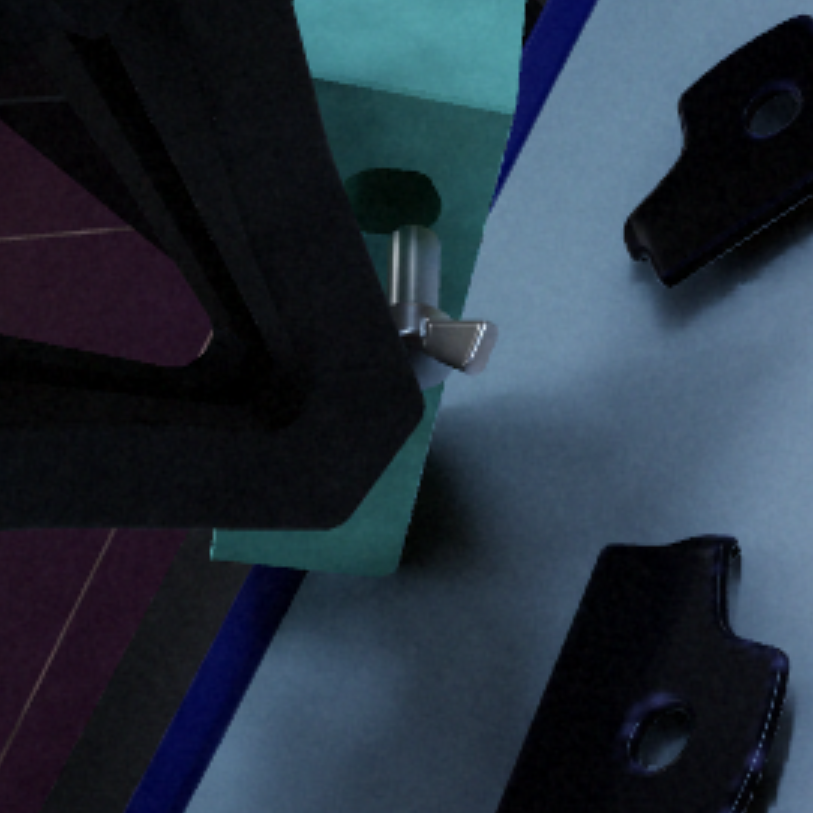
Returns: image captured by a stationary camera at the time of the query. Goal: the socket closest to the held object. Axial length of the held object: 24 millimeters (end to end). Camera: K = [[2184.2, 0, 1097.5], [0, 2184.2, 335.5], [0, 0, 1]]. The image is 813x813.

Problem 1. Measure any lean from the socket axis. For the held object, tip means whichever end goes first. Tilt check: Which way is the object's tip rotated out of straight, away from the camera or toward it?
The tip is rotated 4° away from the camera.

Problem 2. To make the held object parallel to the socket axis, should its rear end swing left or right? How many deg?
3 degrees left

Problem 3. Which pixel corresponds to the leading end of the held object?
(414, 239)

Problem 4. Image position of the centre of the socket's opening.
(390, 202)

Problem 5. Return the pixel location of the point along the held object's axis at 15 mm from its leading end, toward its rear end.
(410, 353)

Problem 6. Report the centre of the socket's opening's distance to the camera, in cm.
22.7 cm

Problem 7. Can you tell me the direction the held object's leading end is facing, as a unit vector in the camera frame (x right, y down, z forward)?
[-0.18, -0.74, 0.65]

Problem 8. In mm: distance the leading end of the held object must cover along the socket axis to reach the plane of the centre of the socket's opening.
4.7 mm

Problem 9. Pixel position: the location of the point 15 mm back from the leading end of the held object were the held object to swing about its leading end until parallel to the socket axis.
(399, 358)

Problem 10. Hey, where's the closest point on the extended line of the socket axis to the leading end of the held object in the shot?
(385, 237)

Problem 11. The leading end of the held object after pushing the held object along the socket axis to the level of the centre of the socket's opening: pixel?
(418, 203)
